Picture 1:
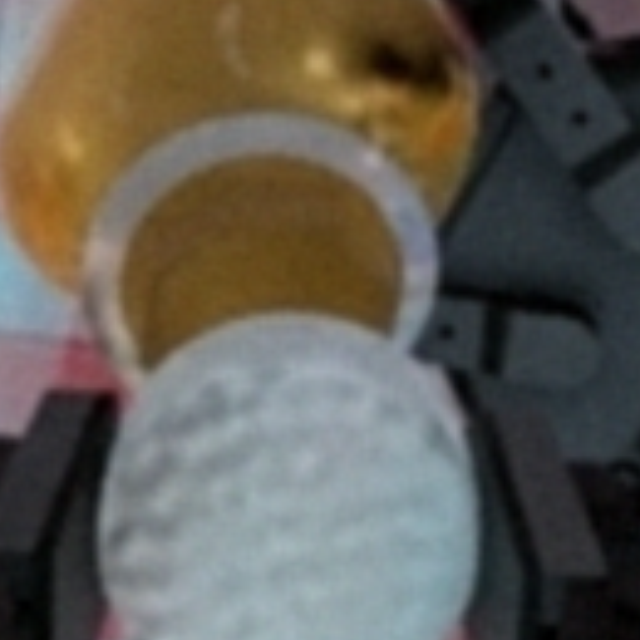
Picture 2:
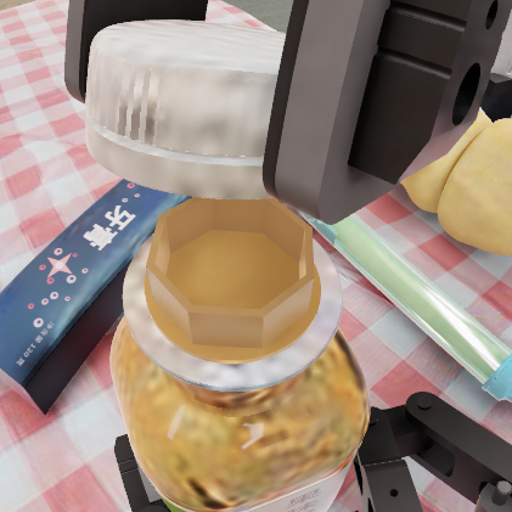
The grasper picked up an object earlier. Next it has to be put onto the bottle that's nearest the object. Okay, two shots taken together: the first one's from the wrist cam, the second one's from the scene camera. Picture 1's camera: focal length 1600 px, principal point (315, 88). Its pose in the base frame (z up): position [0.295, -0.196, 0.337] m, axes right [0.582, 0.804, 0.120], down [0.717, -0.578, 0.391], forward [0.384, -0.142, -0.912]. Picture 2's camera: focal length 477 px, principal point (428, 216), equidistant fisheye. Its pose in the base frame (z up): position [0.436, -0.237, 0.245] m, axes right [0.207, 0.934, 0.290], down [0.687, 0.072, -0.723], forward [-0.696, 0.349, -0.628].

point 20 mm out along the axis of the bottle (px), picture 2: (235, 147)
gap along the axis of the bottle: 23.2 mm
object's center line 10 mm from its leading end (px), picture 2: (227, 65)
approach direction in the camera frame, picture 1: [-0.12, -0.39, 0.91]
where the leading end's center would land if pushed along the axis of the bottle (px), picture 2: (217, 256)
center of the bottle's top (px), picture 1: (270, 330)
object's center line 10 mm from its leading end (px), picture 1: (289, 529)
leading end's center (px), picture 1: (291, 485)
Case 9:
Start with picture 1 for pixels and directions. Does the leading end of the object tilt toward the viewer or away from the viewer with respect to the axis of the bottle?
away
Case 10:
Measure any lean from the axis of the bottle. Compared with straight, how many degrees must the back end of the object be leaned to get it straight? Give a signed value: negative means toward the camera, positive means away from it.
+14°
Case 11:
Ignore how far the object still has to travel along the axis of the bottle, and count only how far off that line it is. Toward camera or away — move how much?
3.4 mm toward the camera.
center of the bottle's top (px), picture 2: (232, 245)
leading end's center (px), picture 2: (218, 138)
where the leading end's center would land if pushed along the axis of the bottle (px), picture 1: (269, 357)
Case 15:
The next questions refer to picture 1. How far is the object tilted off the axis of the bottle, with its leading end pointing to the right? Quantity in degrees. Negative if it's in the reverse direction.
+5
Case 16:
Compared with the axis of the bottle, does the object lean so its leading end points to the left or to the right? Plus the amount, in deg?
5° right
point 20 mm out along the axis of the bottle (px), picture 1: (289, 436)
